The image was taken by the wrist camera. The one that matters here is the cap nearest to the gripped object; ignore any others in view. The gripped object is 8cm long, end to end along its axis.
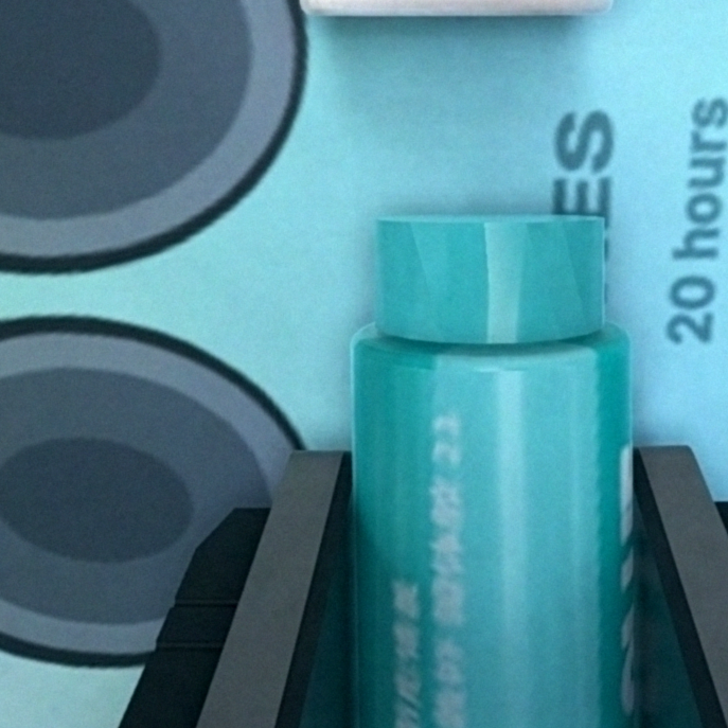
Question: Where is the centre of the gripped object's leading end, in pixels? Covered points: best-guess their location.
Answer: (488,216)

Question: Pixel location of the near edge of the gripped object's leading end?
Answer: (491,222)

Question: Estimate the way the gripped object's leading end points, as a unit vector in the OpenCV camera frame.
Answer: [-0.01, -1.00, -0.03]

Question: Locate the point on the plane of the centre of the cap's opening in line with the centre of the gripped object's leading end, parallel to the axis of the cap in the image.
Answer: (489,14)

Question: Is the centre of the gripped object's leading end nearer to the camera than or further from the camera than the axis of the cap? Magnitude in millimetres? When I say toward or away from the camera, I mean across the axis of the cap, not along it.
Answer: Can't tell exactly from this view: somewhere between 1.0 mm nearer and 17.0 mm further. I'd look again from closer, or from another side.

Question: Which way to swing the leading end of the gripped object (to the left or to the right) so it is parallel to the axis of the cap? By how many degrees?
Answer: 0.5 deg right

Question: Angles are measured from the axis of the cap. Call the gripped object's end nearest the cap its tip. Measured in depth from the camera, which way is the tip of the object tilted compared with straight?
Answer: Away from the camera
